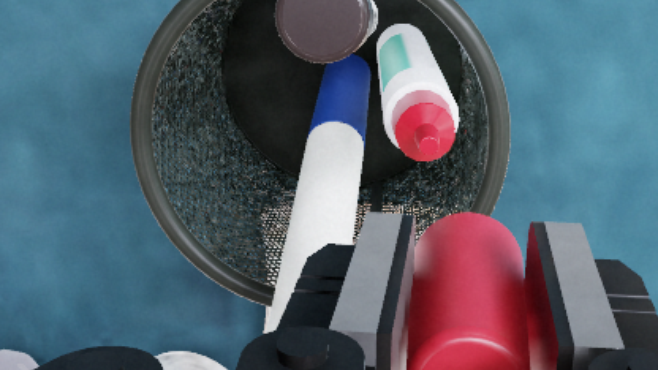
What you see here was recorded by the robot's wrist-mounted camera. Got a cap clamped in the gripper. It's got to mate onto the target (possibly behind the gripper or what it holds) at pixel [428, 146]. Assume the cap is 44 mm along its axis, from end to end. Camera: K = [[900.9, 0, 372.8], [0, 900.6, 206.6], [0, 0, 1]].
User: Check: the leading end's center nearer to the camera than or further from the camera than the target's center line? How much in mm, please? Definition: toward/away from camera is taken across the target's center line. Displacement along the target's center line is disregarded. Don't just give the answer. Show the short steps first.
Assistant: Leading end at (467, 264), target at (428, 146)
Gap along the axis ≈ 34.6 mm
Pushed straight on, it lands at (453, 198)
Its miss has a component of 55.8 px further from the camera
Scale that way ≈ 4.94 px/mm
Offset = 55.8 / 4.94 = 11.3 mm
Final answer: further, 11.3 mm

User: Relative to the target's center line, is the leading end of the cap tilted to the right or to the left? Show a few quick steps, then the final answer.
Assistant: Leading end at (467, 264)
30 mm back along its center line: (467, 341)
If it were straight, that would be at (484, 353)
The difference has a component of 14.6 px to the left
At about 7.85 px/mm, that's 14.6 / 7.85 = 1.9 mm
Its back end leans asin(1.9 / 30) = 4° that way, so its leading end points to the right
Final answer: right

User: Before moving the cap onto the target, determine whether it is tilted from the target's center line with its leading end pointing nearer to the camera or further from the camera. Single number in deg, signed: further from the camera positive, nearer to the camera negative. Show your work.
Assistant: Leading end at (467, 264)
30 mm back along its center line: (467, 341)
If it were straight, that would be at (484, 353)
The difference has a component of 14.0 px nearer to the camera
At about 7.03 px/mm, that's 14.0 / 7.03 = 2.0 mm
Its back end leans asin(2.0 / 30) = 4° that way, so its leading end points further from the camera
Final answer: 4
